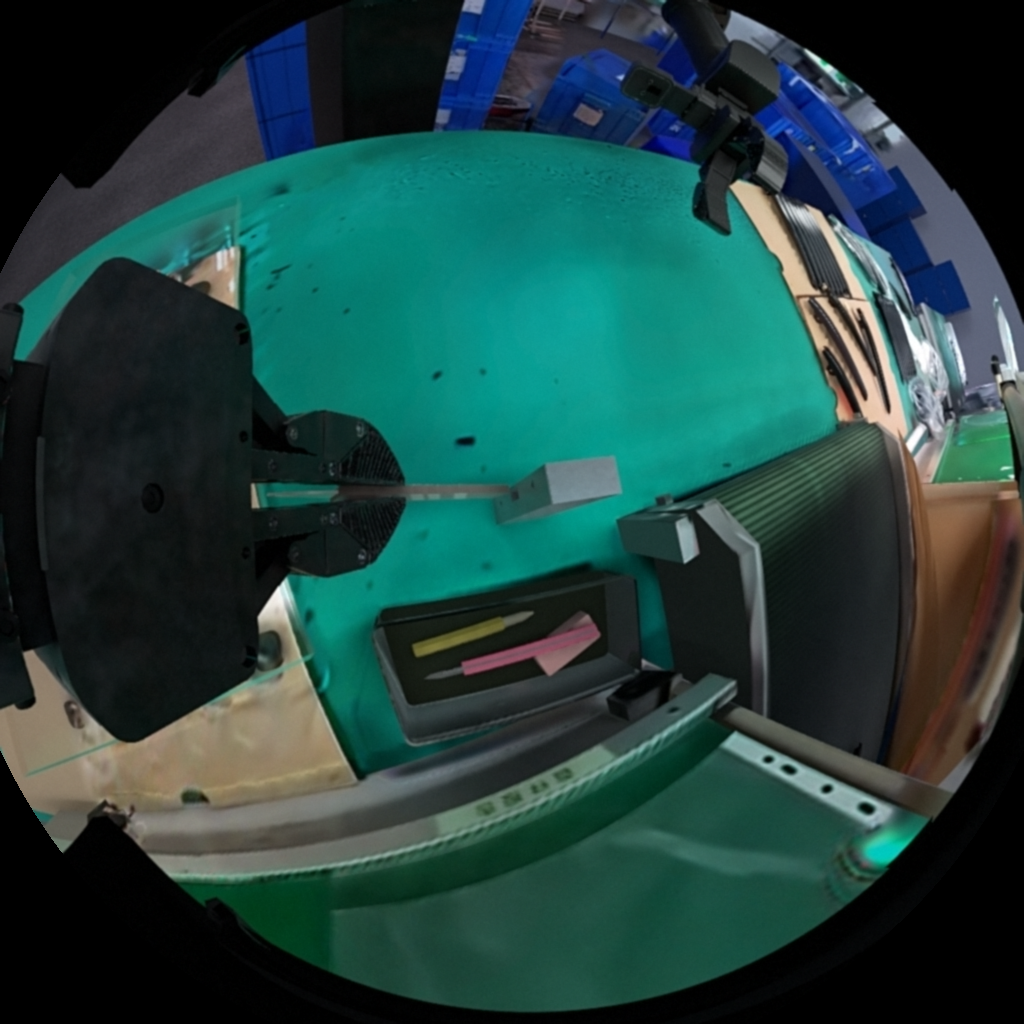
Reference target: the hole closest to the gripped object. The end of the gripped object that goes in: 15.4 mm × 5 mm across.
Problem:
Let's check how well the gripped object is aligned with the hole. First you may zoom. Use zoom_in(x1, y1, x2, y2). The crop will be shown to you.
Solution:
zoom_in(420, 430, 530, 540)
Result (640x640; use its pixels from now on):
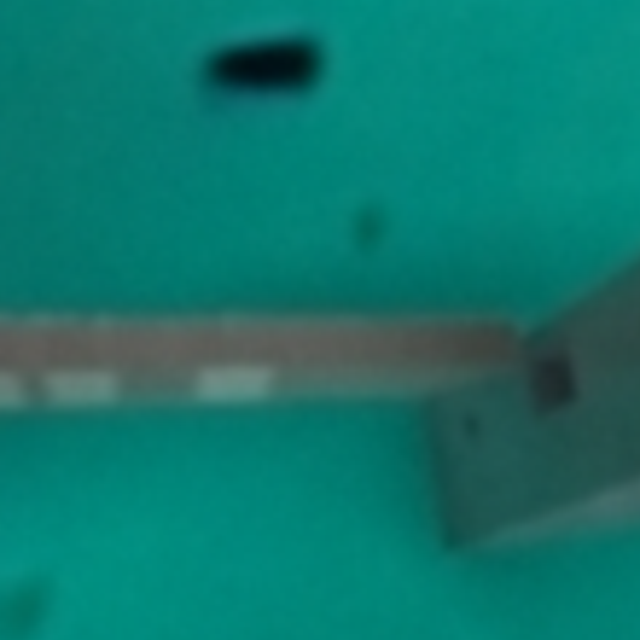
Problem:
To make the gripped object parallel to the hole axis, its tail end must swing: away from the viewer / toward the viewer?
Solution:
Away
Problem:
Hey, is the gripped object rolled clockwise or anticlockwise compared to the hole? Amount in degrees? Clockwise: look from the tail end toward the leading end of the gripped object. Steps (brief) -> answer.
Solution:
Across its leading end, its midline runs from (477, 334) to (485, 378)
Matched to the hole, that would run from (478, 334) to (484, 378)
So it's rolled about 2° anticlockwise
So: 2° anticlockwise
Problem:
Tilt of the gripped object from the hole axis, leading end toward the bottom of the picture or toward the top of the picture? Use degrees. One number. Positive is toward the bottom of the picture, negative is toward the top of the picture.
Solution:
5
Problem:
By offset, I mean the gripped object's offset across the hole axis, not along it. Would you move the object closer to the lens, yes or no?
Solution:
Yes
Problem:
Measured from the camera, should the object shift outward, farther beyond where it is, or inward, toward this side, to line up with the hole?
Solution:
Inward
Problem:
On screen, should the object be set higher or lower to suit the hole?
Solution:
lower
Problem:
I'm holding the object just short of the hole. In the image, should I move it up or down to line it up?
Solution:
down
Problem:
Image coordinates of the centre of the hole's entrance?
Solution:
(550, 380)
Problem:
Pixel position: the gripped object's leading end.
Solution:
(481, 356)
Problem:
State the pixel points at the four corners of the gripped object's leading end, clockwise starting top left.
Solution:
(433, 350), (522, 317), (530, 362), (441, 393)
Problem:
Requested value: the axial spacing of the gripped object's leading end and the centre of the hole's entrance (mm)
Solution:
5.3
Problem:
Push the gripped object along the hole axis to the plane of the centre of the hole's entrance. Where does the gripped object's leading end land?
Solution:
(527, 349)
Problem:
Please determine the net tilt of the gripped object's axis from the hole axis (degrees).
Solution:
28
